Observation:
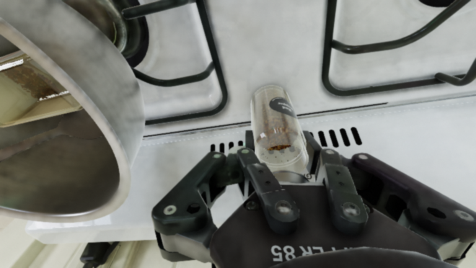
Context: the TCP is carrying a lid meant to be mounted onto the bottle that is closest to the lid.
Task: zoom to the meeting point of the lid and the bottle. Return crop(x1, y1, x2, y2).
crop(200, 120, 320, 240)
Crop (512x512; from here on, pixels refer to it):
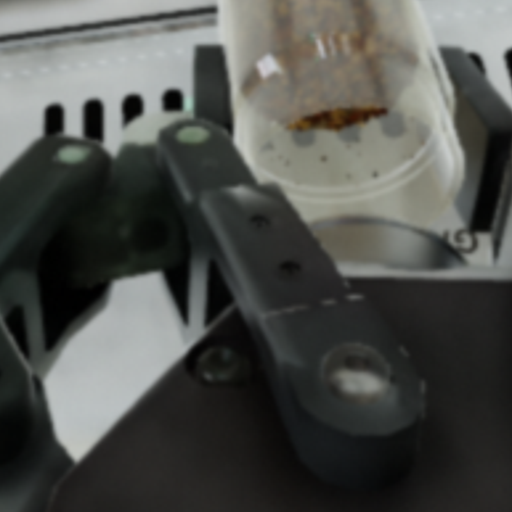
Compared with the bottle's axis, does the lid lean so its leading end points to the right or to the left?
Left
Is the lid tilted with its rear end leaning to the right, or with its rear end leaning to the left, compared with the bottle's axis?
Right
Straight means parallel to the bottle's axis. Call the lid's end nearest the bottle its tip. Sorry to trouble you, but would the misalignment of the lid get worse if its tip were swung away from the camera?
Yes
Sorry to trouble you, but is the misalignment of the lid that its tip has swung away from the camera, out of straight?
Yes
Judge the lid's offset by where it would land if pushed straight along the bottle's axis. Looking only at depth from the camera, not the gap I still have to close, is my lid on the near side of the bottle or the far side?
It's on the far side.
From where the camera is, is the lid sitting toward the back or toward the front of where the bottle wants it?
back
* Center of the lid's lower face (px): (349,320)
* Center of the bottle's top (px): (348,182)
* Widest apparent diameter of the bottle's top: 231 px
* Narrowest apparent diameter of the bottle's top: 154 px
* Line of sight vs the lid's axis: 42°
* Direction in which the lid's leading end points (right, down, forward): [0.03, -0.40, 0.92]
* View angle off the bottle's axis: 48°
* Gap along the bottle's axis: 13.8 mm
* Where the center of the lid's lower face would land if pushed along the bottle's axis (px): (338,256)
